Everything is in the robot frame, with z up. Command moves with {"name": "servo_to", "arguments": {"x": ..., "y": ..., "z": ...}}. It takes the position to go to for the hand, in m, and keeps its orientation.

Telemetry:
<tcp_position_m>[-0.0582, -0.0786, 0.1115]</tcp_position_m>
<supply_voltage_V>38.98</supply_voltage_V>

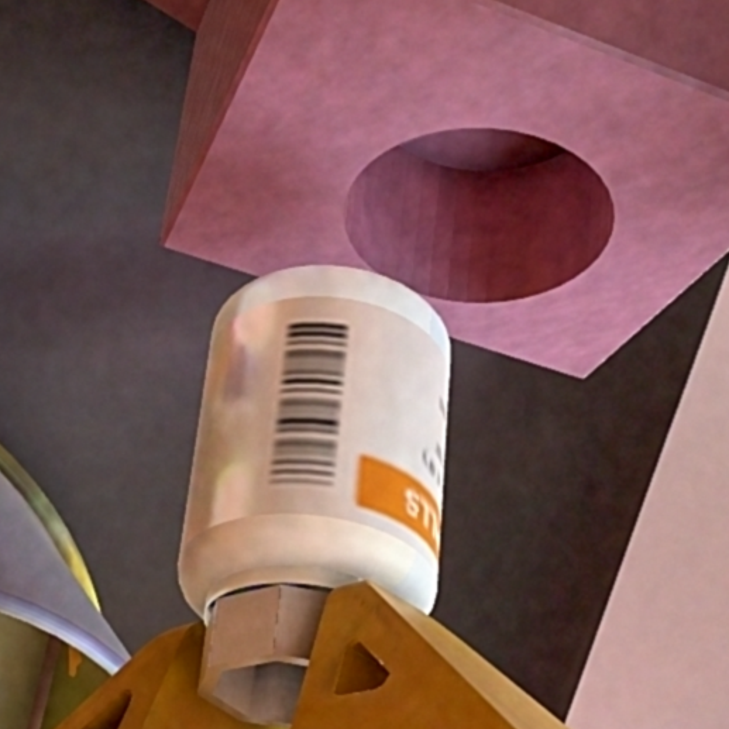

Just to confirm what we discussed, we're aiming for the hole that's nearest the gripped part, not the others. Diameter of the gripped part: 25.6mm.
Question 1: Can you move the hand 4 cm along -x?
{"name": "servo_to", "arguments": {"x": -0.0982, "y": -0.0786, "z": 0.1115}}

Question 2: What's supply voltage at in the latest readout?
38.98 V
